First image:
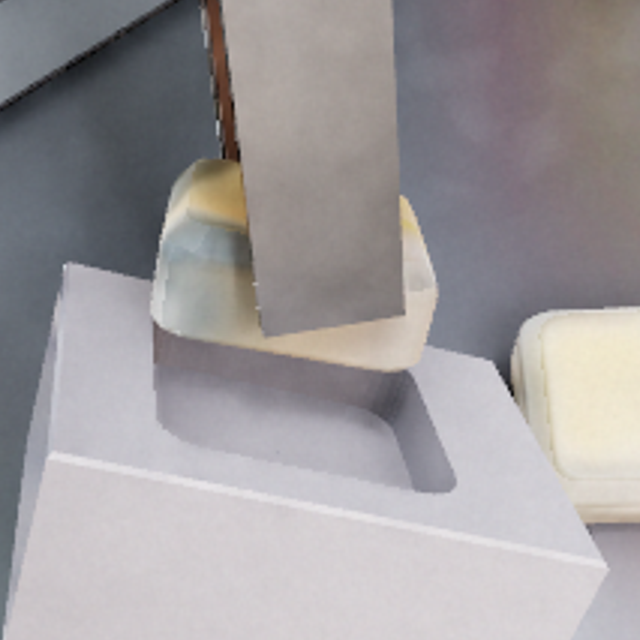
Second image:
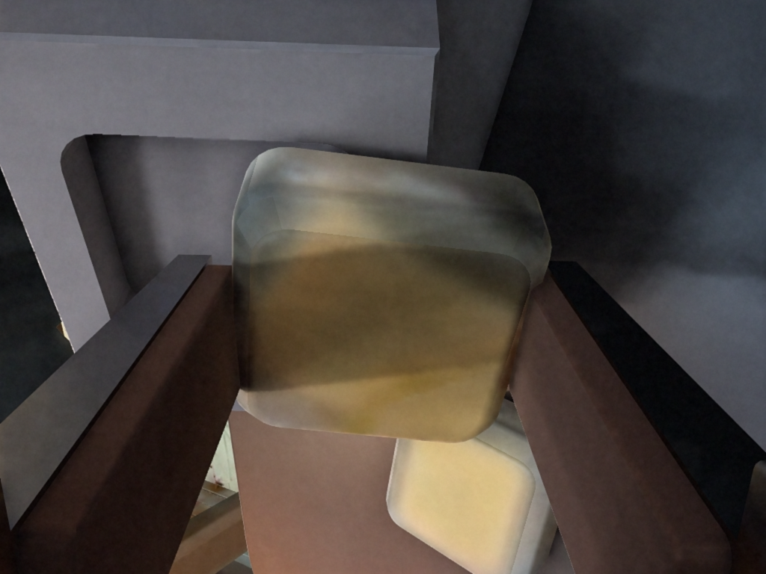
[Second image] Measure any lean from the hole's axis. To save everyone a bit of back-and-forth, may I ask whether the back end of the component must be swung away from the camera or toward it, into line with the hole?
Away

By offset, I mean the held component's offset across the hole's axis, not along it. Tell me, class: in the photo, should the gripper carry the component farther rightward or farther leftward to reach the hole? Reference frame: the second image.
It should carry it farther leftward.

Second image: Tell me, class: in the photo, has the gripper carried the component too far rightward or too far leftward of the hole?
It has carried it too far rightward.

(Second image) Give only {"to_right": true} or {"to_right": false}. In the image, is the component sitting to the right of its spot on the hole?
{"to_right": true}

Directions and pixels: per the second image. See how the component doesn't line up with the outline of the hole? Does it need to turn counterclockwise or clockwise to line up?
counterclockwise

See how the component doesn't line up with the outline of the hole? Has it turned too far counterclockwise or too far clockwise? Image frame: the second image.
clockwise

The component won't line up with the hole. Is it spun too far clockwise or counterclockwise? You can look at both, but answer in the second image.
It's spun 5.7° too far clockwise.
